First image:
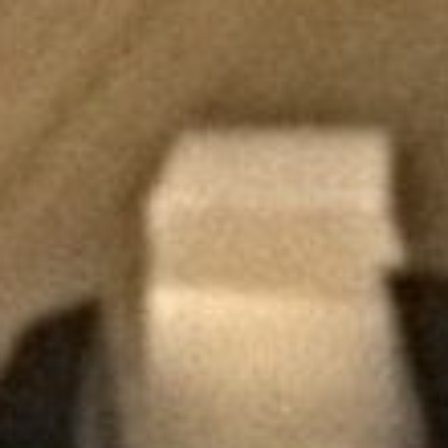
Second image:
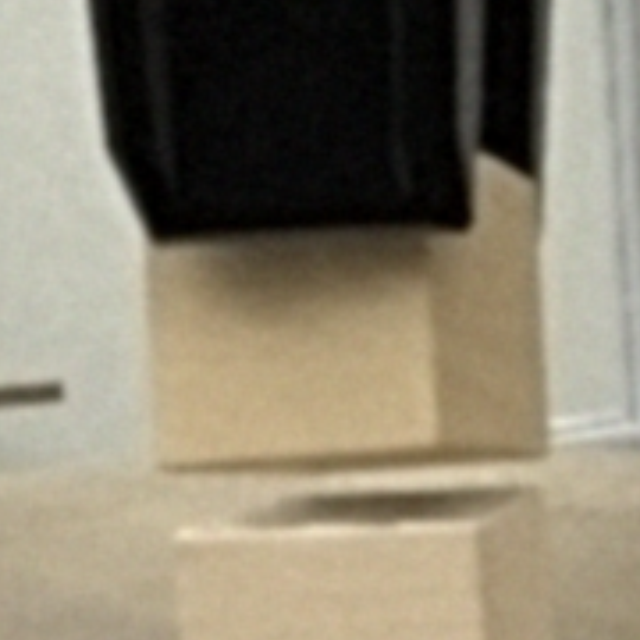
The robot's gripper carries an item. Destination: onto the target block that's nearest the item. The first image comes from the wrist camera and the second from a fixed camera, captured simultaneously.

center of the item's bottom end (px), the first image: (263, 318)
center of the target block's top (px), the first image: (268, 307)
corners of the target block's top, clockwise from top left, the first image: (148, 200), (381, 200), (383, 411), (162, 408)
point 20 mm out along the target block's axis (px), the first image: (251, 377)
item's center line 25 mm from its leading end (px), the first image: (270, 407)
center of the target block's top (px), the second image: (370, 506)
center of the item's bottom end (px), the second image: (363, 465)
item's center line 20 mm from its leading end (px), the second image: (353, 255)
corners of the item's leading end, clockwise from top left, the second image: (150, 472), (437, 451), (553, 459), (306, 476)
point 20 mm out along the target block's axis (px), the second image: (353, 295)
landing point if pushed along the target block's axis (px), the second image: (367, 507)
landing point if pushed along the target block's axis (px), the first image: (266, 305)

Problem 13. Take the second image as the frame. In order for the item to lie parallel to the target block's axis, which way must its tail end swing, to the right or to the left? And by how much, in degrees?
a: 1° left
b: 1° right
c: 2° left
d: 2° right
c

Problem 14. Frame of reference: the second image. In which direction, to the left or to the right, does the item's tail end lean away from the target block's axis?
right

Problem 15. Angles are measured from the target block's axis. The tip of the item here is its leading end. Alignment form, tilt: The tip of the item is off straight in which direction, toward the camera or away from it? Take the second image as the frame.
The tip is off straight by 7° toward the camera.

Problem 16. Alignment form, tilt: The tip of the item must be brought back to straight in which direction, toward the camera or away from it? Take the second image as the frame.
The tip must be brought back 7° away from the camera.

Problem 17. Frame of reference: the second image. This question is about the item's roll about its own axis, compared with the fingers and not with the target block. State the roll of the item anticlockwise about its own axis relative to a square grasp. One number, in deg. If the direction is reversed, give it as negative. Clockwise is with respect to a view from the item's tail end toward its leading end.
-12

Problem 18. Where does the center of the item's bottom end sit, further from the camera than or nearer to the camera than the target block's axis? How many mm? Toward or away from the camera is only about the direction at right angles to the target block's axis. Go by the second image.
nearer, 0.1 mm

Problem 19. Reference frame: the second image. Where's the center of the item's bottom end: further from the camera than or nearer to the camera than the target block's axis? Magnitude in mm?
nearer, 0.1 mm

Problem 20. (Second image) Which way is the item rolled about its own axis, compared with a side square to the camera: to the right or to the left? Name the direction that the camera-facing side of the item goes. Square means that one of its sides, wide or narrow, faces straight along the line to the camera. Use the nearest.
left

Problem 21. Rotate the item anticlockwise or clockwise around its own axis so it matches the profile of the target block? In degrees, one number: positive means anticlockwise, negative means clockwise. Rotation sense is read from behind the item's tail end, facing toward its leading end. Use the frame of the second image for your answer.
8

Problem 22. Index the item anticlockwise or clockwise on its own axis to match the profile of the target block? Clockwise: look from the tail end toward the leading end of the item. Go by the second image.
anticlockwise

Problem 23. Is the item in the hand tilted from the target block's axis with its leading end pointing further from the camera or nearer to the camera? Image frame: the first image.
further

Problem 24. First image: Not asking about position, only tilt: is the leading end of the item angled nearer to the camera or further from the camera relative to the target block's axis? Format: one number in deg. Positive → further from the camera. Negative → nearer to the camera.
3
